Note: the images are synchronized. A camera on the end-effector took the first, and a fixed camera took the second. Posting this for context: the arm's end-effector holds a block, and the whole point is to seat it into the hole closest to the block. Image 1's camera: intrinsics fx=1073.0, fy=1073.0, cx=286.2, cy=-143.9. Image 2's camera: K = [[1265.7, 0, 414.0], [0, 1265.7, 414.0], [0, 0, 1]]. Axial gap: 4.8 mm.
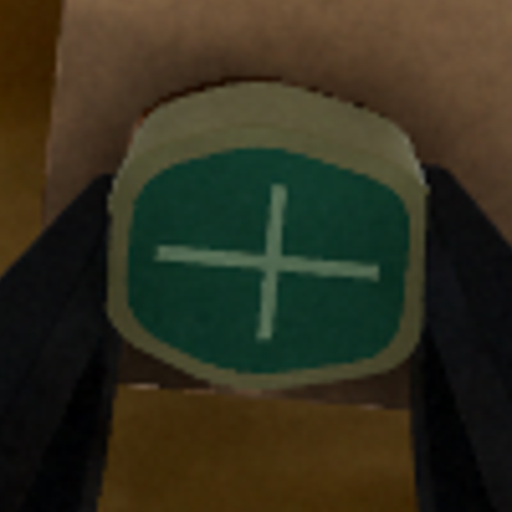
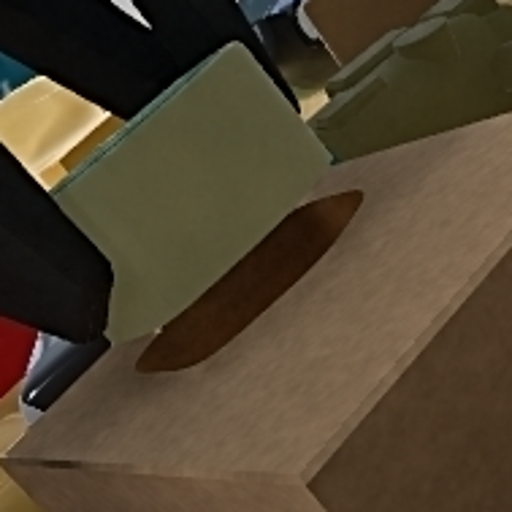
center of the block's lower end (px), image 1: [269, 198]
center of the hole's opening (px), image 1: [263, 193]
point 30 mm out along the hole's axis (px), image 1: [260, 288]
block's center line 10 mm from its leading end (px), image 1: [268, 235]
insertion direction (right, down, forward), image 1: [-0.01, 0.05, 1.00]
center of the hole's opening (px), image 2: [250, 279]
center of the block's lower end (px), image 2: [224, 248]
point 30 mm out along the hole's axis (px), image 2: [72, 52]
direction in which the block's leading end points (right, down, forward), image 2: [0.60, 0.72, 0.34]
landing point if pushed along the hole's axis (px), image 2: [250, 281]
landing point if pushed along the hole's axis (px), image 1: [269, 187]
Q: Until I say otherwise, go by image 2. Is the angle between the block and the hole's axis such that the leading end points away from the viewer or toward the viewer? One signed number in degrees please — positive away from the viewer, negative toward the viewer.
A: -5
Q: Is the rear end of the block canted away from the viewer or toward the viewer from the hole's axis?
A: away
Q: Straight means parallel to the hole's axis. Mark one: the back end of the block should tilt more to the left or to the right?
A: right
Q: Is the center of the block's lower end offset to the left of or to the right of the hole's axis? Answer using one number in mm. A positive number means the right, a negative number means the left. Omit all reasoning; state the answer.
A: 0
